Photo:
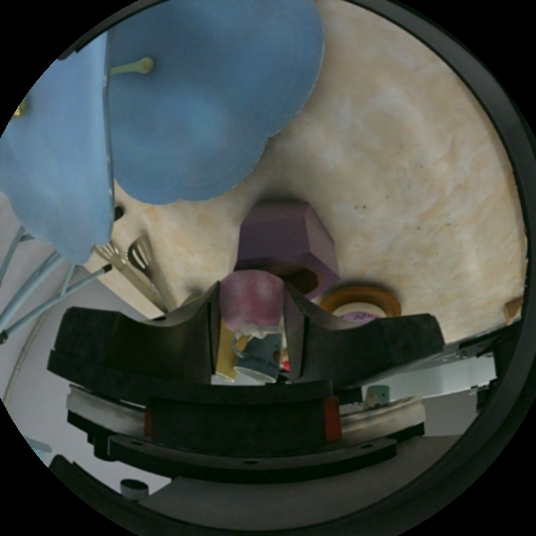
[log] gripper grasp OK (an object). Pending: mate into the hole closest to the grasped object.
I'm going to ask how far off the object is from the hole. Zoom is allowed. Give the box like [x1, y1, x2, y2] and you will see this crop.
[120, 150, 360, 390]
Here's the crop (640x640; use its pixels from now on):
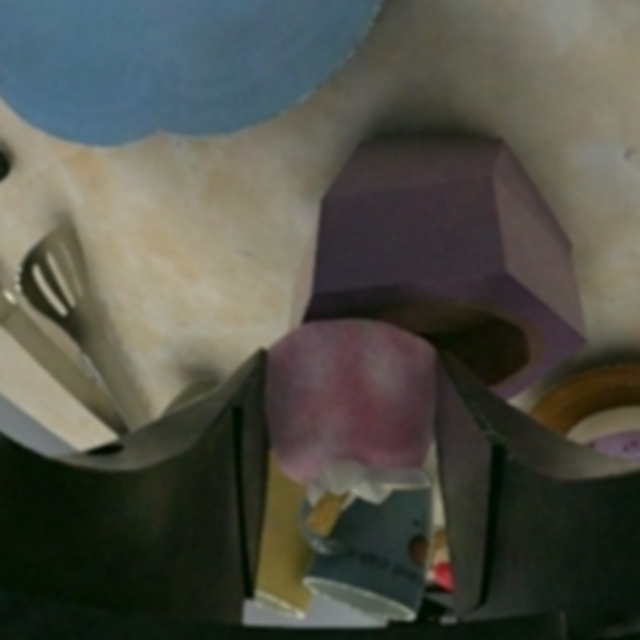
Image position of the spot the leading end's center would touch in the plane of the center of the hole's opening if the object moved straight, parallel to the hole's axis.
[352, 358]
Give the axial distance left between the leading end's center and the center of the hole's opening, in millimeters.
3.8 mm
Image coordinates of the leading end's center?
[351, 369]
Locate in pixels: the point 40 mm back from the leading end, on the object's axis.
[349, 501]
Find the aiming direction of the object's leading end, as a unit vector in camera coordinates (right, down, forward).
[-0.02, -0.80, 0.59]
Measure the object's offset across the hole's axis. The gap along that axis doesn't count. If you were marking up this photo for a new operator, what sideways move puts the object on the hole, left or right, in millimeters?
Right, 23.7 mm
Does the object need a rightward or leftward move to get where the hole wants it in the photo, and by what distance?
Rightward, 23.7 mm
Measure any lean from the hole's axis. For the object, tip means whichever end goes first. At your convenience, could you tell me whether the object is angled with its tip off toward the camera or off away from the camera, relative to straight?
Away
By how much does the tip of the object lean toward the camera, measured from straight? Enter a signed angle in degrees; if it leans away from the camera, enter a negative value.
-6°
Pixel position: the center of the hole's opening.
[431, 359]
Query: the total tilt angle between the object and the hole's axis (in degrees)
6°
